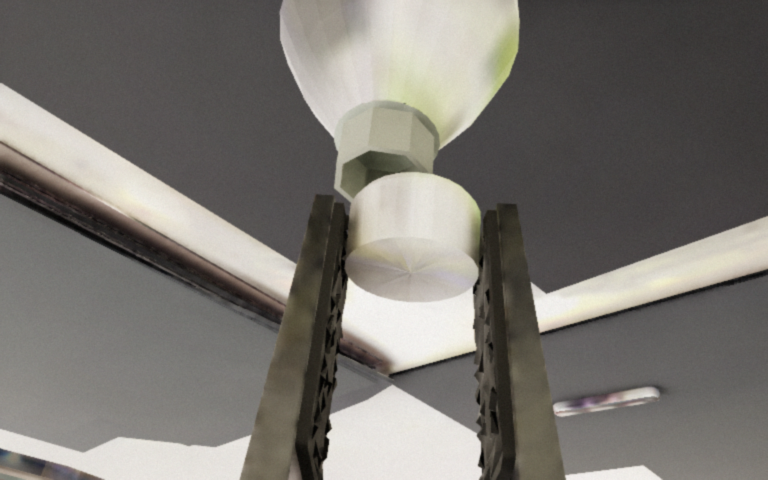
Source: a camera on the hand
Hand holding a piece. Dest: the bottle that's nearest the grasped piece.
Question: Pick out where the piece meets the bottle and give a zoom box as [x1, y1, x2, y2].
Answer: [280, 100, 540, 360]
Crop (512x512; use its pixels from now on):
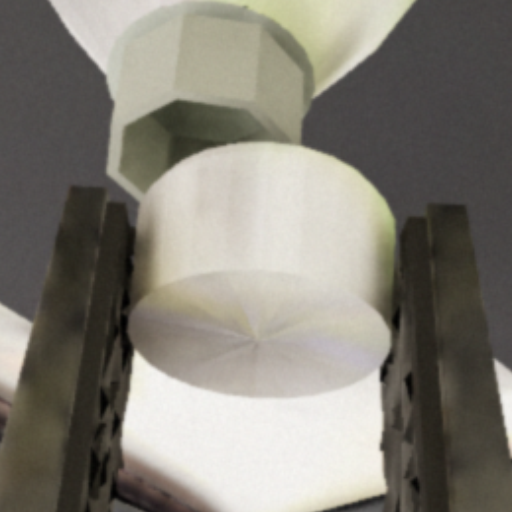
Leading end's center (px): (266, 213)
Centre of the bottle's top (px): (202, 161)
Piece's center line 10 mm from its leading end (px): (261, 289)
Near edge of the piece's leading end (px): (276, 136)
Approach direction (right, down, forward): [0.08, -0.79, 0.60]
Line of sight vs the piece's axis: 55°
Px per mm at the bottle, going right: 8.5
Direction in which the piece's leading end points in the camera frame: [0.08, -0.85, 0.53]
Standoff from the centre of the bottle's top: 7 mm
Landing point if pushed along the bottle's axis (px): (269, 165)
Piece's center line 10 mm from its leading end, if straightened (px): (261, 284)

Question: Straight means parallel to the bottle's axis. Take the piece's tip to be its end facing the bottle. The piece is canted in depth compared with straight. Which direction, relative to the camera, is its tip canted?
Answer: Toward the camera

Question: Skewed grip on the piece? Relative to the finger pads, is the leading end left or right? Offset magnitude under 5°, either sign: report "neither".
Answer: neither

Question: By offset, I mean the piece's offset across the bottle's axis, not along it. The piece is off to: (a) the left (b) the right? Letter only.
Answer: b

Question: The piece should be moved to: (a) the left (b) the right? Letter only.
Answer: a
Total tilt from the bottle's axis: 5°
